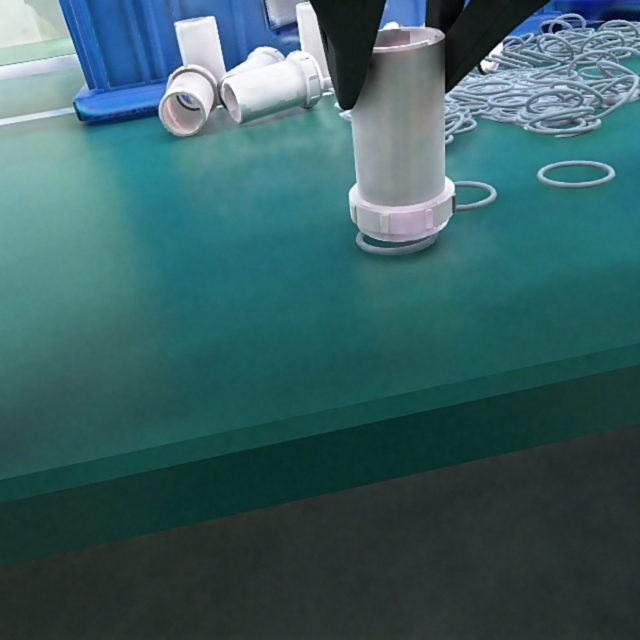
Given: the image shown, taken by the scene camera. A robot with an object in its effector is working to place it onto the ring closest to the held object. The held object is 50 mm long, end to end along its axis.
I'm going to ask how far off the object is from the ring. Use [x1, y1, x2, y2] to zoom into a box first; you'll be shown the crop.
[240, 0, 550, 310]
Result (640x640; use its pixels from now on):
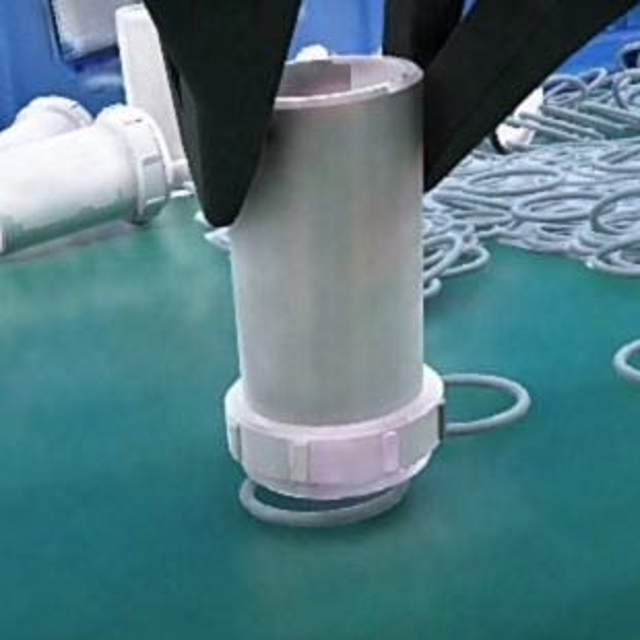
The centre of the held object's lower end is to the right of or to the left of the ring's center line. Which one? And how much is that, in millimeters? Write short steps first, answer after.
Leading end at (335,456), ring at (323,480)
Gap along the axis ≈ 3.2 mm
Pushed straight on, it lands at (337,477)
Its miss has a component of 13.8 px to the right
Scale that way ≈ 7.05 px/mm
Offset = 13.8 / 7.05 = 2.0 mm
Answer: Right, 2.0 mm
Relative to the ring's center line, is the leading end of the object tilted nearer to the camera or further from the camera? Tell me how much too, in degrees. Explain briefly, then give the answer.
Leading end at (335,456)
50 mm back along its center line: (318,80)
If it were straight, that would be at (308,76)
The difference has a component of 3.9 px nearer to the camera
At about 1.1 px/mm, that's 3.9 / 1.1 = 3.5 mm
Its top leans asin(3.5 / 50) = 4° that way, so its leading end points further from the camera
Answer: Further, 4°
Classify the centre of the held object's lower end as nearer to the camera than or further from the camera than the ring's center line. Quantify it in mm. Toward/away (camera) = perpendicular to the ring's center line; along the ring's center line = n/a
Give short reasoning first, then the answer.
Leading end at (335,456), ring at (323,480)
Gap along the axis ≈ 3.2 mm
Pushed straight on, it lands at (337,477)
Its miss has a component of 1.3 px further from the camera
Scale that way ≈ 2.77 px/mm
Offset = 1.3 / 2.77 = 0.5 mm
Answer: Further, 0.5 mm
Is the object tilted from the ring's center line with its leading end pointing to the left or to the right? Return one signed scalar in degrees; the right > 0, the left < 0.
-1
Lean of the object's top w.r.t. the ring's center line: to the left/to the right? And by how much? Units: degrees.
Right, 1°
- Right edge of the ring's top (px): (409,472)
